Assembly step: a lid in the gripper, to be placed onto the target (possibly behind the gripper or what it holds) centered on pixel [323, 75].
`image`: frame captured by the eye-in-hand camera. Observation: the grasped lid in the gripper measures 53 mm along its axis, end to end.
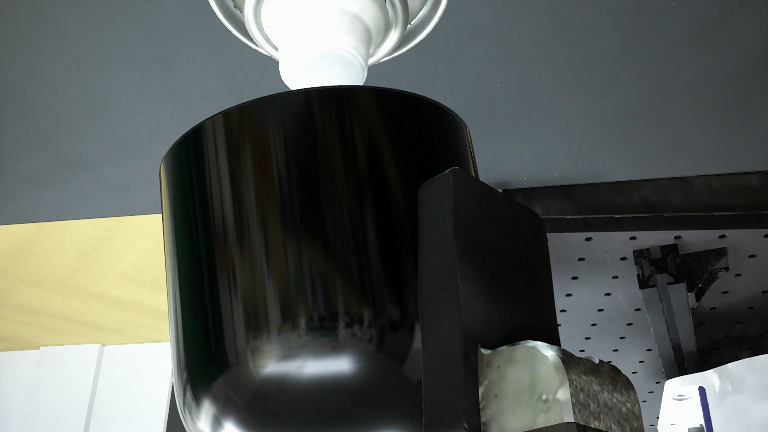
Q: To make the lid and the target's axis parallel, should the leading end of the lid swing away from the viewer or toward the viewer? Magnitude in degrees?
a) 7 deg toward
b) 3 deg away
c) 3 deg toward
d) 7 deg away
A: d

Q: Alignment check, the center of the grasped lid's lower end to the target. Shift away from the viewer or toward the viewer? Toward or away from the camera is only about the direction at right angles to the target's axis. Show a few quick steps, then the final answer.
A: Leading end at (318, 168), target at (323, 75)
Gap along the axis ≈ 22.3 mm
Pushed straight on, it lands at (323, 69)
Its miss has a component of 5.6 px toward the viewer
Scale that way ≈ 3.57 px/mm
Offset = 5.6 / 3.57 = 1.6 mm
=> away

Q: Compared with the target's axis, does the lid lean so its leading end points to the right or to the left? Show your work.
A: Leading end at (318, 168)
30 mm back along its center line: (342, 338)
If it were straight, that would be at (311, 332)
The difference has a component of 31.7 px to the right
At about 6.49 px/mm, that's 31.7 / 6.49 = 4.9 mm
Its rear end leans asin(4.9 / 30) = 9° that way, so its leading end points to the left
=> left
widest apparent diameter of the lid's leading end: 313 px
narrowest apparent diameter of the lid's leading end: 141 px
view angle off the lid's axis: 64 deg
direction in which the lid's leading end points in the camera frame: [-0.15, -0.91, 0.38]
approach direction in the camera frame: [0.00, -0.86, 0.51]
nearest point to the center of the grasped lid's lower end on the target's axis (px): (318, 173)
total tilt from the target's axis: 12 deg
